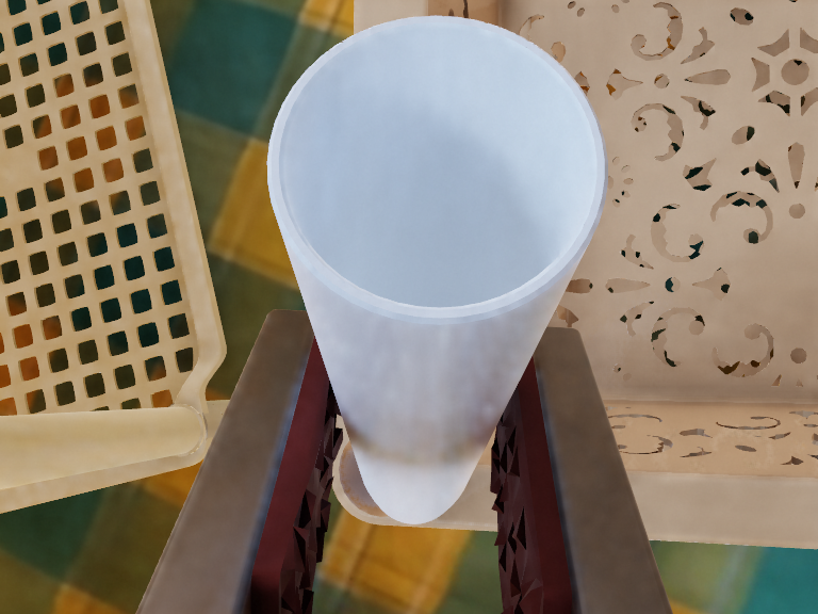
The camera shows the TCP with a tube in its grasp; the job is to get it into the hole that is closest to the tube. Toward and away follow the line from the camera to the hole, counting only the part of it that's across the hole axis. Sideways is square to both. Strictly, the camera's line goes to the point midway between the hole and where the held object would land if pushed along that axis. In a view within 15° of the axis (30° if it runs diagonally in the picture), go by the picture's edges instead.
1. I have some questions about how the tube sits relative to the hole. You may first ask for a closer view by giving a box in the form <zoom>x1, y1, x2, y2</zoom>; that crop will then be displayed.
<zoom>120, 174, 560, 614</zoom>
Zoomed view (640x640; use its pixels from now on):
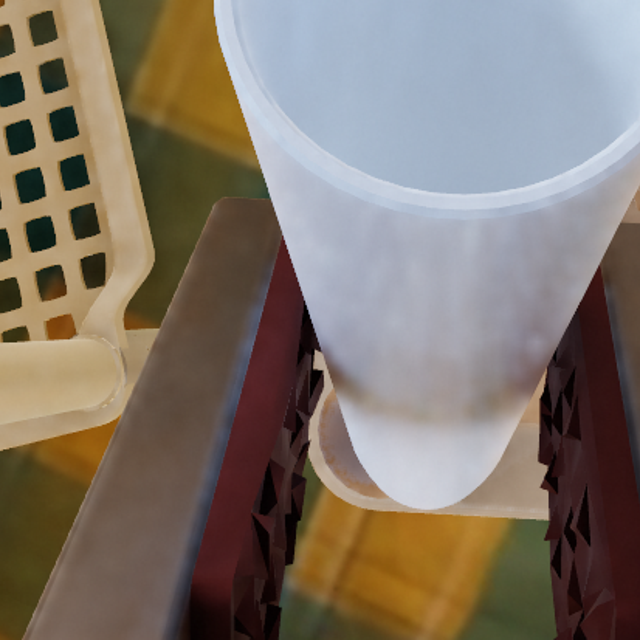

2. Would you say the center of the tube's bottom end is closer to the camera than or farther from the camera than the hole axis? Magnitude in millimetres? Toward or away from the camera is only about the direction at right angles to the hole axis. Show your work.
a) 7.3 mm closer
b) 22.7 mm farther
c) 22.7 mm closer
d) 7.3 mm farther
Leading end at (427, 444), hole at (380, 431)
Gap along the axis ≈ 7.5 mm
Pushed straight in, it lands at (442, 437)
Its miss has a component of 56.4 px closer to the camera
Scale that way ≈ 7.76 px/mm
Offset = 56.4 / 7.76 = 7.3 mm
Answer: a

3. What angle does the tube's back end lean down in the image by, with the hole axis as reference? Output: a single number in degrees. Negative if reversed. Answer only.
-8

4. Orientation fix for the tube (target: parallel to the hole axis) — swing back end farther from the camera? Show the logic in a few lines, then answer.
Leading end at (427, 444)
50 mm back along its center line: (433, 361)
If it were straight, that would be at (275, 511)
The difference has a component of 188.8 px closer to the camera
At about 11.4 px/mm, that's 188.8 / 11.4 = 16.6 mm
Its back end leans asin(16.6 / 50) = 19° that way, so its leading end points farther from the camera
Answer: yes
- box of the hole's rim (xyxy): [318, 365, 444, 497]
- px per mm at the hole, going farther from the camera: 7.7
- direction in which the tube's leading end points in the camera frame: [-0.01, 0.31, 0.95]
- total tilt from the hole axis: 21°
